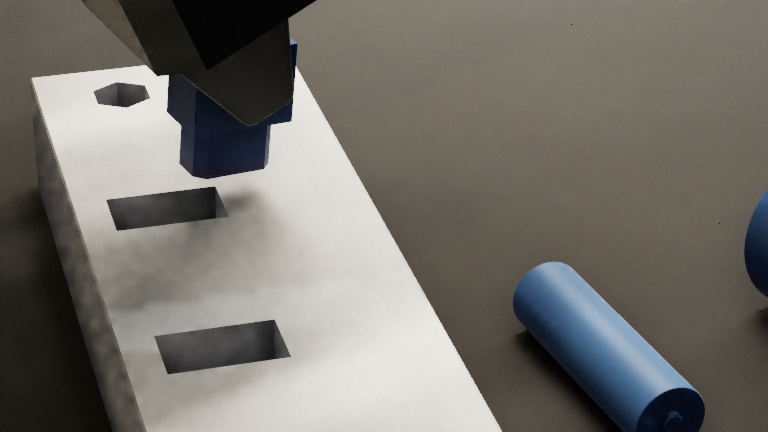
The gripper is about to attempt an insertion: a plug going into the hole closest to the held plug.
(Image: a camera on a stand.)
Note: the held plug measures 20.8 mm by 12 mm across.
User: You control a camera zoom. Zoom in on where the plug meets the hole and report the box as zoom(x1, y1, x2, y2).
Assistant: zoom(70, 0, 490, 420)
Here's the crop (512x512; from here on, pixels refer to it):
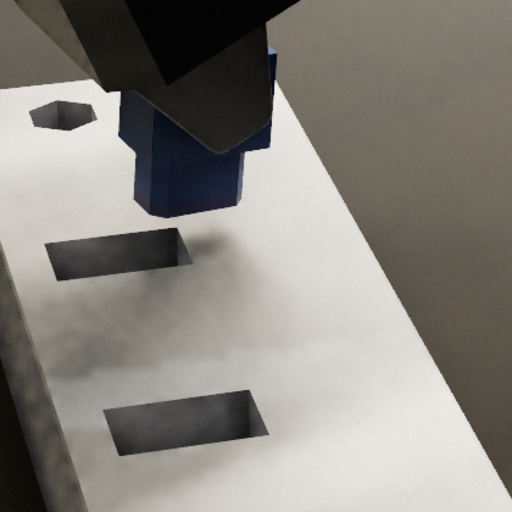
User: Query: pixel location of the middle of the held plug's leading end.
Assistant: [190, 201]
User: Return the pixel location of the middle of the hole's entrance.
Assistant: [118, 253]
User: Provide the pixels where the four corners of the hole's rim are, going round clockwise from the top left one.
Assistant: [43, 243], [177, 227], [193, 264], [57, 281]
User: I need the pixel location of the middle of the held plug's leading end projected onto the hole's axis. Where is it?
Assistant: [116, 219]
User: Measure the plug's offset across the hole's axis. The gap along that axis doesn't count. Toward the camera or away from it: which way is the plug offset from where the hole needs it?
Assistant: Away
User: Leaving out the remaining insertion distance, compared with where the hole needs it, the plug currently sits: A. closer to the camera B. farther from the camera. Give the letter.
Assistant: B
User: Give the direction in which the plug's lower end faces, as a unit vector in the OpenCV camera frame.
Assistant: [-0.09, 0.88, 0.47]
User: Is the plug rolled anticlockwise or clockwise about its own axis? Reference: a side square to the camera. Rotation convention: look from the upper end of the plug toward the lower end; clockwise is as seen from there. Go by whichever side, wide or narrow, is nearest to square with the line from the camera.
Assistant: anticlockwise
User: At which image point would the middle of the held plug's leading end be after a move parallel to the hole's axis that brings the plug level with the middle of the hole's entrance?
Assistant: [191, 235]
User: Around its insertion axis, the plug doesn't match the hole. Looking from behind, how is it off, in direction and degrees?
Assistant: Counter-clockwise by 15°
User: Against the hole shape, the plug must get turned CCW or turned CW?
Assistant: CW
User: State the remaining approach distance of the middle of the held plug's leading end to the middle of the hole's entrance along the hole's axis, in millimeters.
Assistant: 6 mm
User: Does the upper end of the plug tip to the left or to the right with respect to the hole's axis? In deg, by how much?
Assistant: right, 5 degrees
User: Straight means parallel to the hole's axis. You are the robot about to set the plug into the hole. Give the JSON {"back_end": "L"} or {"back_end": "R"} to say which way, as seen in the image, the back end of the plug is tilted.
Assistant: {"back_end": "R"}
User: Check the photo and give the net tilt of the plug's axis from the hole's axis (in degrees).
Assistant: 5 degrees
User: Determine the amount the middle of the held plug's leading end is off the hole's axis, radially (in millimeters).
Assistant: 13 mm
